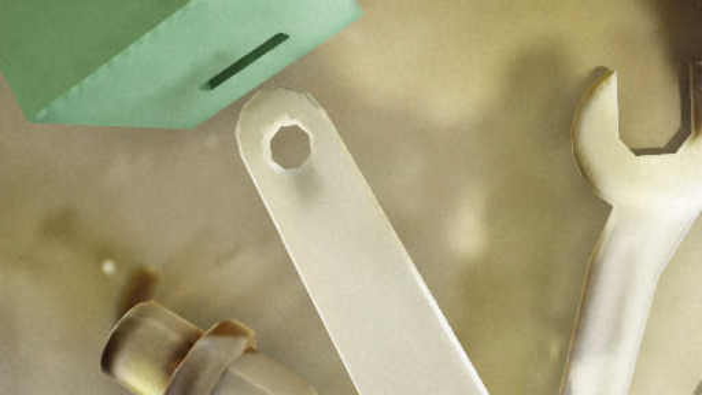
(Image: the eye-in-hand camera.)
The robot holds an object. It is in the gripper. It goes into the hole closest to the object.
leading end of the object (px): [260, 92]
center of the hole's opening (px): [243, 62]
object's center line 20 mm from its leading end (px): [320, 203]
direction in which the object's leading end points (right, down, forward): [-0.47, -0.88, 0.07]
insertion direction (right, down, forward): [-0.48, -0.87, 0.07]

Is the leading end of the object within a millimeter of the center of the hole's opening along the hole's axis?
no
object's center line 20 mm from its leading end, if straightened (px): [321, 203]
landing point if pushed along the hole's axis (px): [232, 41]

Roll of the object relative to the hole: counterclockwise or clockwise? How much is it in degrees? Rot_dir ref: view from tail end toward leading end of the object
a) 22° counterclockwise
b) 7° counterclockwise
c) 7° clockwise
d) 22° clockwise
c

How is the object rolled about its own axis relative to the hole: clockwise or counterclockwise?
clockwise

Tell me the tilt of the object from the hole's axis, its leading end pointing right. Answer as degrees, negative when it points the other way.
1

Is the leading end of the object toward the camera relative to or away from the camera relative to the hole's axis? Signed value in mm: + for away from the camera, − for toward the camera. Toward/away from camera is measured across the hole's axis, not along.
-12

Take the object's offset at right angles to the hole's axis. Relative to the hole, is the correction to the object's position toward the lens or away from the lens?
Away from the lens
